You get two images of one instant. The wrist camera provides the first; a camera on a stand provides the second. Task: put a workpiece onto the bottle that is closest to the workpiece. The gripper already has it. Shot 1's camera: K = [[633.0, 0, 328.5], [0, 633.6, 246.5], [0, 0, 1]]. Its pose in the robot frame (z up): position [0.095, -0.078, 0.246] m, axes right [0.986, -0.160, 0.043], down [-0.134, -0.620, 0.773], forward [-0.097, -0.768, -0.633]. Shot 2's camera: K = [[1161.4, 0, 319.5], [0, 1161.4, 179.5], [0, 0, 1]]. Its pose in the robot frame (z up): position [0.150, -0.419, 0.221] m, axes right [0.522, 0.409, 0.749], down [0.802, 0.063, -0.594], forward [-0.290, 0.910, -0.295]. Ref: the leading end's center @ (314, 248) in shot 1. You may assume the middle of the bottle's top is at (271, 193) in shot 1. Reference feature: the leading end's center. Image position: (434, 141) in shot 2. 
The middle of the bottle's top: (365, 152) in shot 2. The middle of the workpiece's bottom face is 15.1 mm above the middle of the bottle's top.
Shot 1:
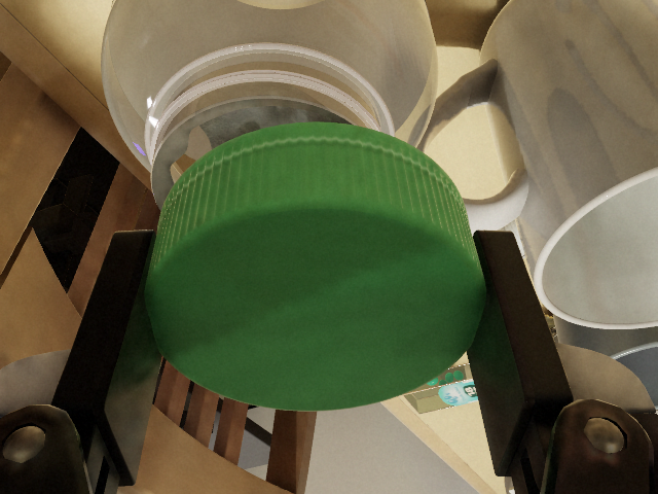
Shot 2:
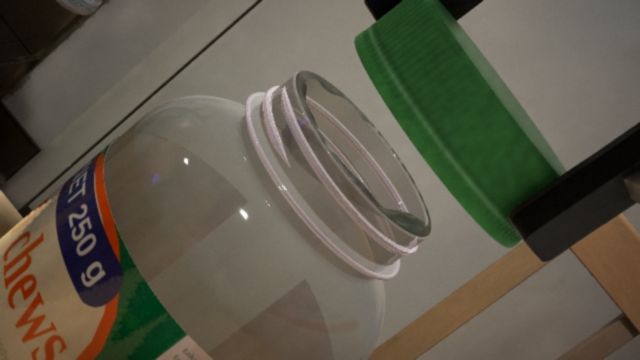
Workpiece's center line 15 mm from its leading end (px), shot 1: (316, 309)
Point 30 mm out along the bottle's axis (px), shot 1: (268, 315)
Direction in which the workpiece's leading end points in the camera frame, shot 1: [-0.04, -0.72, 0.69]
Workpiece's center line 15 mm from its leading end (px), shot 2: (488, 101)
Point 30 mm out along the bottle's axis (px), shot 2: (466, 72)
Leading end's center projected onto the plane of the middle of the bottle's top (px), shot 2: (382, 181)
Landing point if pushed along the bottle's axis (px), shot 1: (312, 191)
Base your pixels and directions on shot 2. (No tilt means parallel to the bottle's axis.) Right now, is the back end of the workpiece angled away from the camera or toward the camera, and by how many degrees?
Away from the camera, 4.3 degrees
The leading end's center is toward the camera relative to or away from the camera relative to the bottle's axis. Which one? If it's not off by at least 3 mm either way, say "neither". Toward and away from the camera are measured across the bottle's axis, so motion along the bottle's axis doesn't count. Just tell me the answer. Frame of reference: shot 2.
Toward
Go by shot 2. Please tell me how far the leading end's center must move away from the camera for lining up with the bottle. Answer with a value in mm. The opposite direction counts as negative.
3.7
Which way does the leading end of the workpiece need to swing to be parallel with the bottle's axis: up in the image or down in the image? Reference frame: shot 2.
Down
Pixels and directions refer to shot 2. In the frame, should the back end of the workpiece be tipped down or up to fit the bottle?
up
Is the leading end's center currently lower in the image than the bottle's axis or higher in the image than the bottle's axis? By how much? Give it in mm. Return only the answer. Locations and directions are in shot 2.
Lower, 7.7 mm
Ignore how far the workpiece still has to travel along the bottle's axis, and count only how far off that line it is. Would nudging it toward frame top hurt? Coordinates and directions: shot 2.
No
